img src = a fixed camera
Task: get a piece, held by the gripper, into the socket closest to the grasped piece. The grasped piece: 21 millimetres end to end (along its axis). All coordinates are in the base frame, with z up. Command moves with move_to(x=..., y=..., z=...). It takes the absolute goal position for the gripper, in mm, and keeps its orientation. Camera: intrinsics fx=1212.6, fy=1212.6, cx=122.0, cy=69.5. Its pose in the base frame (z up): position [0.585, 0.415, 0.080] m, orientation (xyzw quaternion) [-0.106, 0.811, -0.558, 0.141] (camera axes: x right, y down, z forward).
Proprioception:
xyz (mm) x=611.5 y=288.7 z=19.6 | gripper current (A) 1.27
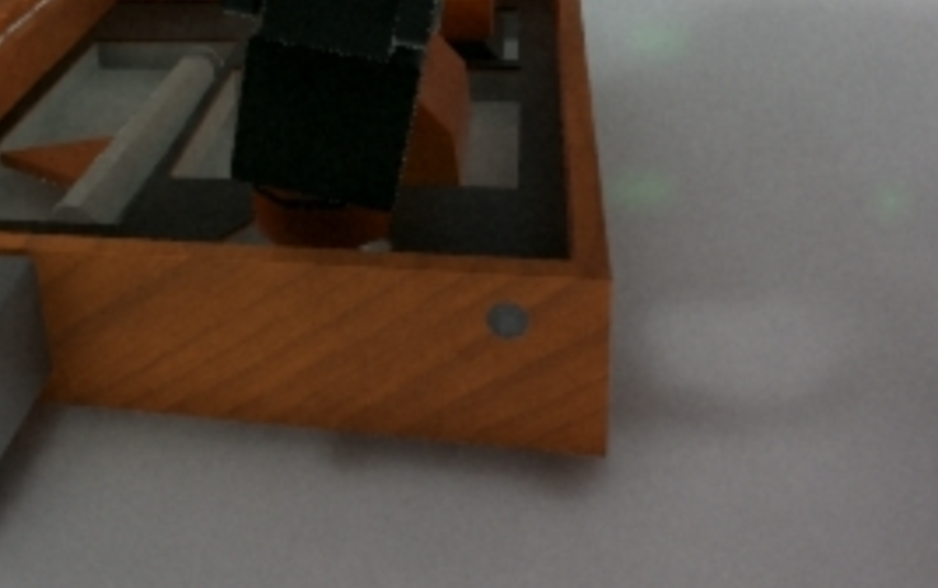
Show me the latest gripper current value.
1.27 A

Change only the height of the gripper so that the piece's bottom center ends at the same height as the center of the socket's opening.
move_to(x=611.5, y=288.7, z=18.6)

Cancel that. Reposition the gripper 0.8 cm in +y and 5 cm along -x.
move_to(x=561.5, y=296.7, z=19.6)
